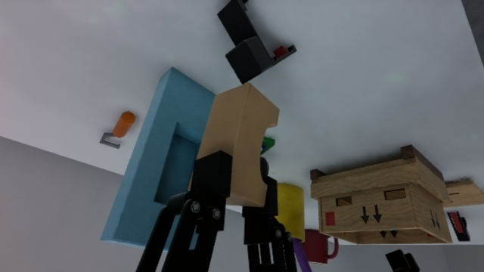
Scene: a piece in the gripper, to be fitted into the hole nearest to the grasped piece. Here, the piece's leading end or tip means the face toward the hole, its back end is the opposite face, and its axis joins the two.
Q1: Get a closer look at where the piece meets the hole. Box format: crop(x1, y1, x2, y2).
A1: crop(80, 82, 270, 272)
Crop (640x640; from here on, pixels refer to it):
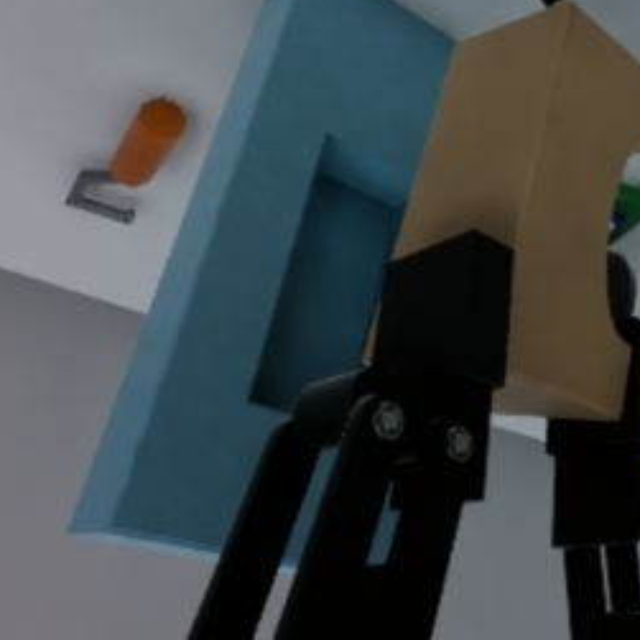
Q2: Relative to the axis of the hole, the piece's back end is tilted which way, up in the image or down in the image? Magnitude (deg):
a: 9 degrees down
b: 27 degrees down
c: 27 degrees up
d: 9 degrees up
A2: a
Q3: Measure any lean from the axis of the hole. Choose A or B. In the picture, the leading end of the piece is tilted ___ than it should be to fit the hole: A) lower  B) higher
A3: B
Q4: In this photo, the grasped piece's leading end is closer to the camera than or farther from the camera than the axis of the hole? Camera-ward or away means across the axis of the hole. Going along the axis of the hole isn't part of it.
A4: Closer
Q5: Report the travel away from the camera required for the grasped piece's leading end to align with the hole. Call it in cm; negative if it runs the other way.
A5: +0.16
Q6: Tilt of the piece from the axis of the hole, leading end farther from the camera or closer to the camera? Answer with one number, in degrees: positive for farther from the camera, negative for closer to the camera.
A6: 0
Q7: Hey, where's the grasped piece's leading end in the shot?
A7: (471, 225)
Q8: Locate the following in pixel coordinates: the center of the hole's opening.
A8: (352, 281)
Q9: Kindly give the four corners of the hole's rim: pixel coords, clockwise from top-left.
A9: (325, 131), (434, 188), (381, 441), (246, 401)
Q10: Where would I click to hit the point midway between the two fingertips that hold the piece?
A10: (533, 303)
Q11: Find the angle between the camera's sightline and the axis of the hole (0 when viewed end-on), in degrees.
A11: 34 degrees
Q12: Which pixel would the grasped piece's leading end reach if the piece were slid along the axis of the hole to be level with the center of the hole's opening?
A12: (344, 277)
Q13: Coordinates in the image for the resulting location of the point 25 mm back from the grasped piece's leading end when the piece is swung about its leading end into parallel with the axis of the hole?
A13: (571, 184)
